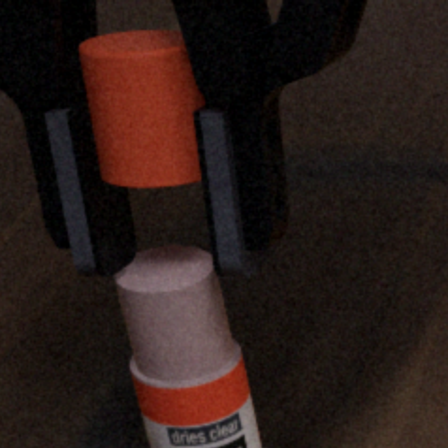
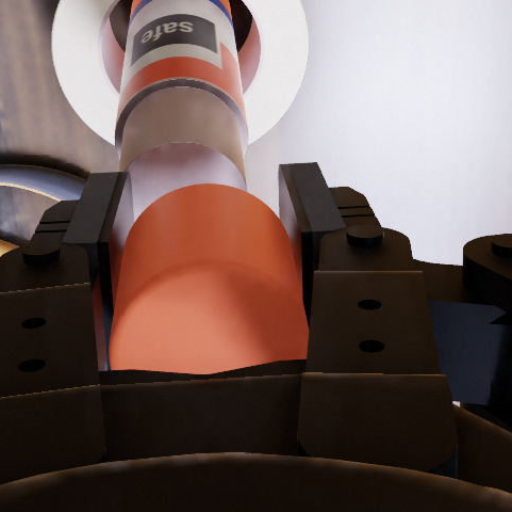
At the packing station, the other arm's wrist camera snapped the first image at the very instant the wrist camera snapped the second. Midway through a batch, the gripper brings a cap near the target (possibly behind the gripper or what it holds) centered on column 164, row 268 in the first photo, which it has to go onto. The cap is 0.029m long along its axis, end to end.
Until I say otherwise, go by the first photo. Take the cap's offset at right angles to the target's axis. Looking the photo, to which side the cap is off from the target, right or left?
Right
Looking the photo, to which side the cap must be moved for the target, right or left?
Left
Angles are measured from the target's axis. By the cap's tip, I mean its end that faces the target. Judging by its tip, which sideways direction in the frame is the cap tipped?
Left
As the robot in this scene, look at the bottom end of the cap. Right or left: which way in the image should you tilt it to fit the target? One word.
right
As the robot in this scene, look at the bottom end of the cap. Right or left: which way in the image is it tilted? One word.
left
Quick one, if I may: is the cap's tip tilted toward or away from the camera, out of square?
Toward
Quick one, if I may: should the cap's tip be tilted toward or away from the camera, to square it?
Away
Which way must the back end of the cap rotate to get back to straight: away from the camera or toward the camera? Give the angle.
Toward the camera, 8.9°
